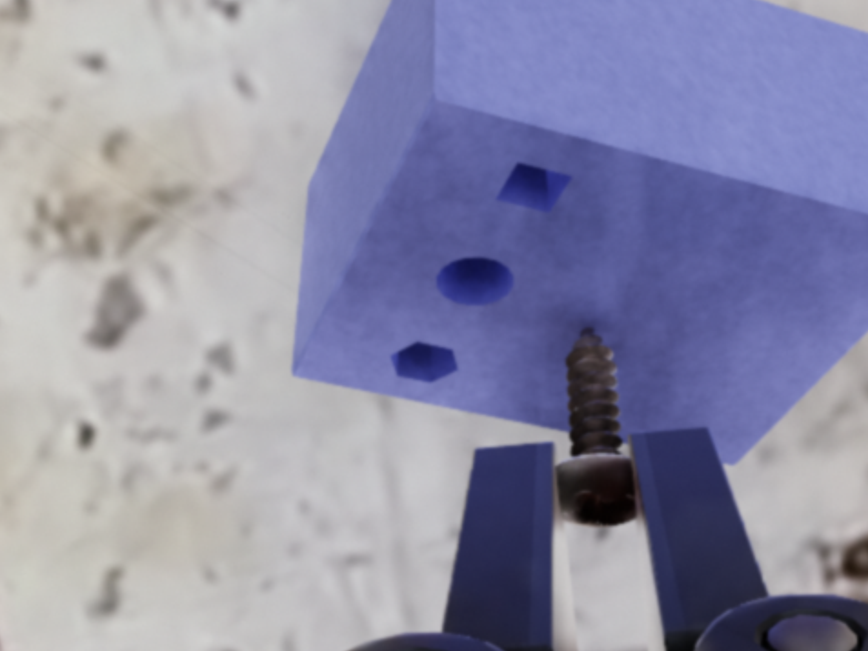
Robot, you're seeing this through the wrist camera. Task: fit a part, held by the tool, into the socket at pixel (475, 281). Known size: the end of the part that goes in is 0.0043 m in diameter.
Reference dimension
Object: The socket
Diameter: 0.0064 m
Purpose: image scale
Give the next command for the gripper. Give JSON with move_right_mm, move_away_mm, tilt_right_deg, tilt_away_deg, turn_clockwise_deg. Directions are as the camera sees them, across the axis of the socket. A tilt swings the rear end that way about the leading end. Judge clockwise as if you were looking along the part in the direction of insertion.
{"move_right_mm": -9.3, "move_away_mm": -7.3, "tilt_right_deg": 1, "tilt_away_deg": -3, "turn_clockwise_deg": 0}
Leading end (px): (587, 330)
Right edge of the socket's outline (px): (514, 279)
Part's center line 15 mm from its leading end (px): (597, 490)
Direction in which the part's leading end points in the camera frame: [0.00, -0.77, 0.63]
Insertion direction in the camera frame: [-0.01, -0.73, 0.68]
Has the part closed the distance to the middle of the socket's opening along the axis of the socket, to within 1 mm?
Yes
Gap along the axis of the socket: 0.2 mm
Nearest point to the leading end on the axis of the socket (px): (475, 283)
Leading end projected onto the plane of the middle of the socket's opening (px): (587, 328)
